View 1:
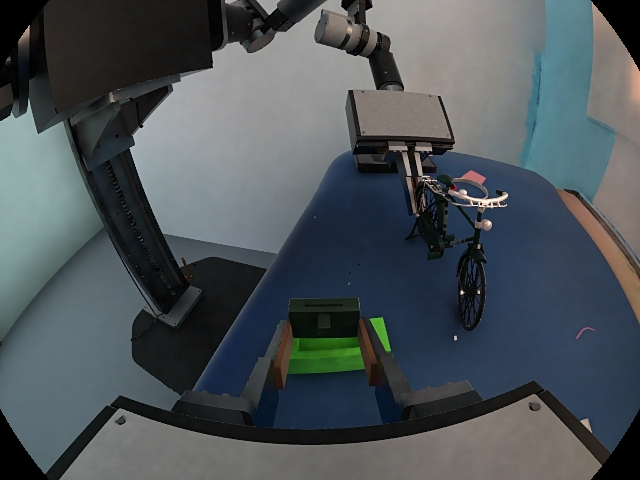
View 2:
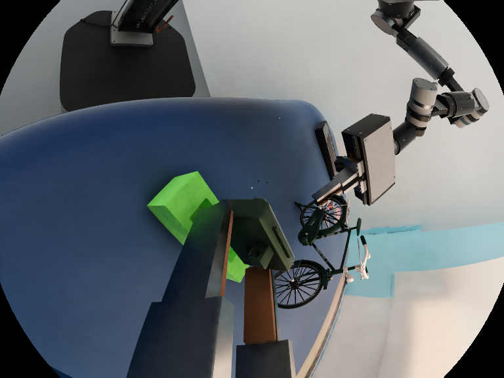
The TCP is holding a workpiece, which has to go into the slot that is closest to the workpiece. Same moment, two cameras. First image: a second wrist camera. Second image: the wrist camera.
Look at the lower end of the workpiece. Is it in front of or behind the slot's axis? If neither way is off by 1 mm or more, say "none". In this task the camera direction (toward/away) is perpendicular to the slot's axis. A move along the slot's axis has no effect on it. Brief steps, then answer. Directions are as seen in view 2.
View 2: leading end at [233, 234], slot at [219, 233]
View 1: leading end at [325, 330], slot at [329, 339]
Let g be the gap along the axis, d the offset away from view 2's camera, and s the offset downward in view 2
s ≈ -0.4 mm
In view 2 it looks 8.1 mm out along the axis: 0.67 g + 0.74 d = 8.1
In view 1 it looks -2.7 mm across the axis (right is positive): 0.8 d + 0.6 s = -2.7
Solving: g = 15.5 mm, d = -3.1 mm
Answer: in front
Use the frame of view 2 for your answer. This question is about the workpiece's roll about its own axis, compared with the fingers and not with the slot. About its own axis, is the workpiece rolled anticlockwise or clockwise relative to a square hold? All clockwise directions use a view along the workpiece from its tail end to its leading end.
clockwise
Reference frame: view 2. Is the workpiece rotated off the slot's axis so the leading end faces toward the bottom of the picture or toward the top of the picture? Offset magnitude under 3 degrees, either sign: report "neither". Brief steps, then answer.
Leading end at [233, 234]
30 mm back along its center line: [279, 238]
If it were straight, that would be at [279, 238]
The difference has a component of 0.1 px toward the bottom of the picture
At about 2.09 px/mm, that's 0.1 / 2.09 = 0.0 mm
Its tail end leans asin(0.0 / 30) = 0° that way
Answer: neither
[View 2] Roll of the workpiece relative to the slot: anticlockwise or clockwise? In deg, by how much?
clockwise, 3 degrees
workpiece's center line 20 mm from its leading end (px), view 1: [324, 313]
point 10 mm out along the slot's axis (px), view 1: [329, 332]
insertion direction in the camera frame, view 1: [0.04, 0.78, 0.62]
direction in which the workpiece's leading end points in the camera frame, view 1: [0.04, 0.78, 0.62]
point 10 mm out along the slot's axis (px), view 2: [230, 234]
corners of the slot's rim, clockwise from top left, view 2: [206, 197], [242, 243], [231, 263], [188, 218]
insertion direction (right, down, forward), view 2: [-0.79, 0.08, 0.61]
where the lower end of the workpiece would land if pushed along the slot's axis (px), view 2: [215, 232]
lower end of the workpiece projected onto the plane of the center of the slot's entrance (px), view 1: [325, 340]
